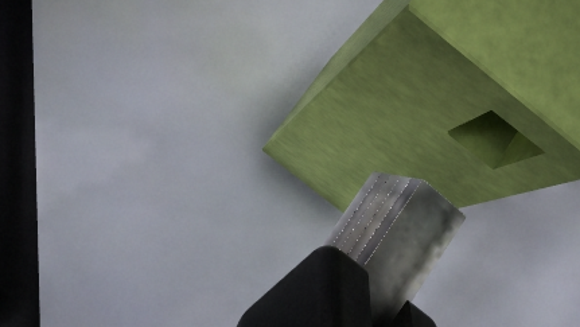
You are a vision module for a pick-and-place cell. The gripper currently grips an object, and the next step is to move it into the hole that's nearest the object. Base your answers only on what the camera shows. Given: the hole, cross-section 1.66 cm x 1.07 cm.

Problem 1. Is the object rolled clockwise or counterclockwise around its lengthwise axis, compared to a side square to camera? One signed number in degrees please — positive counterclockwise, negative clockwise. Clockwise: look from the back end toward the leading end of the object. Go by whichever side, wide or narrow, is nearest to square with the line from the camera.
-30
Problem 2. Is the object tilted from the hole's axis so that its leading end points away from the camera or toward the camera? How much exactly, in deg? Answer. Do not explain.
Toward, 5 deg
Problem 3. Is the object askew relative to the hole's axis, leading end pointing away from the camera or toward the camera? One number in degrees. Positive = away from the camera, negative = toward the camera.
-5
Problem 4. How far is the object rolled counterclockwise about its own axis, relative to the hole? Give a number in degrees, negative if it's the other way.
-15
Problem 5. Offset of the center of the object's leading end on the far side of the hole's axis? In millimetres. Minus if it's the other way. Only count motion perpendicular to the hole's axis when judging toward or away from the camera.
-0.4
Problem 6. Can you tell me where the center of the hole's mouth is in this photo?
(492, 141)
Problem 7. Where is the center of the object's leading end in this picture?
(418, 191)
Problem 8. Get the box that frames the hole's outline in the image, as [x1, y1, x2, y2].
[445, 109, 545, 169]
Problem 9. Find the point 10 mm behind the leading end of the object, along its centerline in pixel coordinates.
(384, 242)
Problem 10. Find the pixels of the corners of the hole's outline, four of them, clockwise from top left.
(445, 132), (492, 109), (545, 152), (492, 169)
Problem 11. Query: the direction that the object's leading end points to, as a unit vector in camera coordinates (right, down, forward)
[0.57, -0.80, 0.17]
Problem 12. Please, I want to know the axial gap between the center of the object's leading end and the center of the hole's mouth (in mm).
14.2 mm
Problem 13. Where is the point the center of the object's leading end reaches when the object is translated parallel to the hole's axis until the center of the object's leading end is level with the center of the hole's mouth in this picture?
(464, 123)
